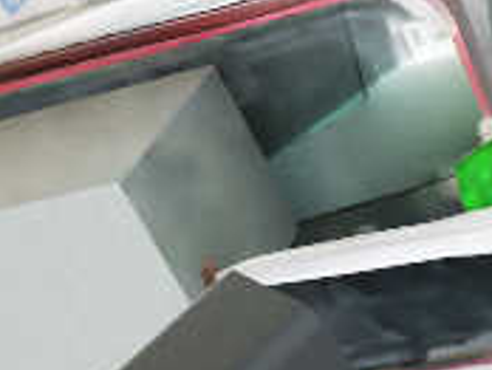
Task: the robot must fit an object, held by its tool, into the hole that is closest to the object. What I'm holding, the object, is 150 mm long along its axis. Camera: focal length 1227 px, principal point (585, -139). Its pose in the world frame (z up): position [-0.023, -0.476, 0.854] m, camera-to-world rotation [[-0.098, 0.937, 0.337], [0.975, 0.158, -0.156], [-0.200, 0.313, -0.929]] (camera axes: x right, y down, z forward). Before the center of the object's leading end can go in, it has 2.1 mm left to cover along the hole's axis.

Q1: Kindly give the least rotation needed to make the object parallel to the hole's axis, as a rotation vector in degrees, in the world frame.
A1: [-9, -4, -5]

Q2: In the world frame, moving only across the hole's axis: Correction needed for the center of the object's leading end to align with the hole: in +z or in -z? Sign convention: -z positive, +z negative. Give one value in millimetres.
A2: 2.2

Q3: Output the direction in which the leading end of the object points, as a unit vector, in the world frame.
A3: [0.50, -0.85, -0.17]

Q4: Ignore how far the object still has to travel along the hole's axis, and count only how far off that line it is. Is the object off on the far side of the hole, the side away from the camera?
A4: No

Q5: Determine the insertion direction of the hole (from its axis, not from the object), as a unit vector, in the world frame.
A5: [0.44, -0.90, 0.00]

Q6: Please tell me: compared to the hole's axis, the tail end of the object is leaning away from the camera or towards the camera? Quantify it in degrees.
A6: 11 deg towards

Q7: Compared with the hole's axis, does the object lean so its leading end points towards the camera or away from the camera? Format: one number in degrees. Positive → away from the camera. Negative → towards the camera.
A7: 11

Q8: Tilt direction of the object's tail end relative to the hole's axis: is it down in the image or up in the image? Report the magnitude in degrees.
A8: 1 deg down

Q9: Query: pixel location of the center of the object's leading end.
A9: (215, 279)

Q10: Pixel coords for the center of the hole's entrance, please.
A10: (215, 281)

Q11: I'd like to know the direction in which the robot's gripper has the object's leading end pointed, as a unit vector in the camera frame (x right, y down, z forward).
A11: [-0.84, 0.28, 0.46]

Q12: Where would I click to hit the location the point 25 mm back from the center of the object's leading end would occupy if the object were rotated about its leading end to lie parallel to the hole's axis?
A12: (349, 251)

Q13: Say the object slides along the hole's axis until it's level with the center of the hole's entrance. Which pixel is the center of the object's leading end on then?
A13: (204, 281)
